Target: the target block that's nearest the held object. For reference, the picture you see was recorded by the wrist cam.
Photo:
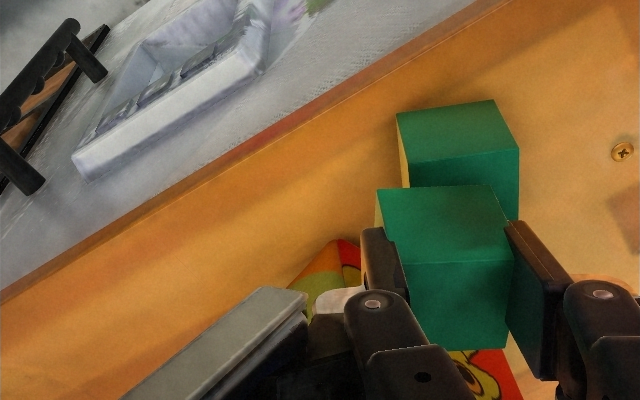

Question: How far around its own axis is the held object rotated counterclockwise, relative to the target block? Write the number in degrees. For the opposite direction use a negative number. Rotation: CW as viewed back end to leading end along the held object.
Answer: -8

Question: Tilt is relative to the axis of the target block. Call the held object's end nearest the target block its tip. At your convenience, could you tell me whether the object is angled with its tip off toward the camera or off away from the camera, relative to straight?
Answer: Toward

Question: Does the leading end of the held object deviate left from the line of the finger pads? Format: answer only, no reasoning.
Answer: yes

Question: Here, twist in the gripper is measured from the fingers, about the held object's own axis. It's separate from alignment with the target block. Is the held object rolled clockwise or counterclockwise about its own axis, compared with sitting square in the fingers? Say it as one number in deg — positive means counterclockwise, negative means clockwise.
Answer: -2

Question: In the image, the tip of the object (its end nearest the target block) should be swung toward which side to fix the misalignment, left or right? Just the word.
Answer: right

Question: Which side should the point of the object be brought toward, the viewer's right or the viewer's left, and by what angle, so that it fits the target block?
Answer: The viewer's right, 2°

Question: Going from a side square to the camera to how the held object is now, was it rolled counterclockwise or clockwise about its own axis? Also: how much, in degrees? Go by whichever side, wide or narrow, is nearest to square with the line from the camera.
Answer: clockwise, 18°
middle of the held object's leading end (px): x=428, y=231
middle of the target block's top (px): x=465, y=201
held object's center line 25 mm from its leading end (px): x=448, y=297
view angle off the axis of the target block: 36°
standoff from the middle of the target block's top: 8 mm
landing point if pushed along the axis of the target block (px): x=423, y=213
